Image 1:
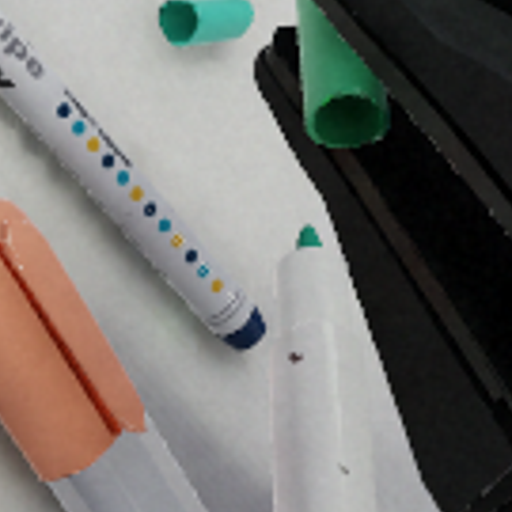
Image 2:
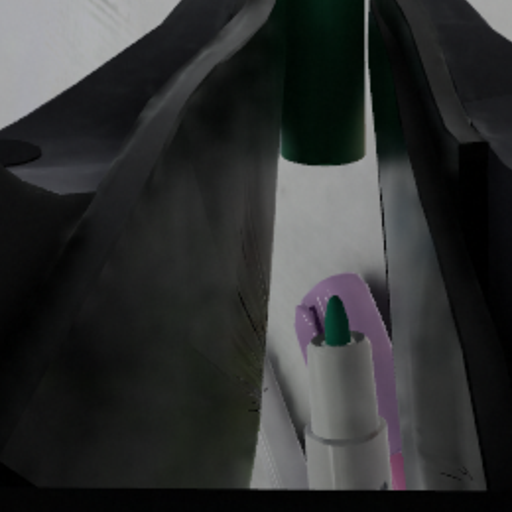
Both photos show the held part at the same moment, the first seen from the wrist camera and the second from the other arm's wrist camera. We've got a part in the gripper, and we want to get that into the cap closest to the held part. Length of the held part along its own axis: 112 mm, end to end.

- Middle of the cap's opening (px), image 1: [348, 121]
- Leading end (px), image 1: [307, 225]
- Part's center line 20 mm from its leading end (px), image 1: [316, 358]
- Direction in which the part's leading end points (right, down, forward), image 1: [0.00, -0.84, 0.54]
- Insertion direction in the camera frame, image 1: [0.01, -0.78, 0.62]
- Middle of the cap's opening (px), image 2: [323, 158]
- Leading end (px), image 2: [334, 295]
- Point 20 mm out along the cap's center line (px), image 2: [322, 304]
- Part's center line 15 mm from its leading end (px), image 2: [343, 403]
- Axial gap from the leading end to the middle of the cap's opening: 20.8 mm
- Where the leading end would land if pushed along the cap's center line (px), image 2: [334, 150]
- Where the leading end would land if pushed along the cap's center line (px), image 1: [299, 115]

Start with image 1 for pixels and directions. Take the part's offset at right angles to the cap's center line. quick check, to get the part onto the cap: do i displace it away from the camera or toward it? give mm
away from the camera, 2.0 mm

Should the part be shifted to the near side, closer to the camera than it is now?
No

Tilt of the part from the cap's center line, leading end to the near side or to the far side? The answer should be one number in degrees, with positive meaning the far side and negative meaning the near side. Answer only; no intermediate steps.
-6

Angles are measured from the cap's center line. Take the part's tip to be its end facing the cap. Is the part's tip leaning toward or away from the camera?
It's leaning toward the camera.

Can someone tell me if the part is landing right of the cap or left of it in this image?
It's landing left of it.

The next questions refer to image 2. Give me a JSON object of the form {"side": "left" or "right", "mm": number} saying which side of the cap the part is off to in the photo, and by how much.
{"side": "right", "mm": 1.6}
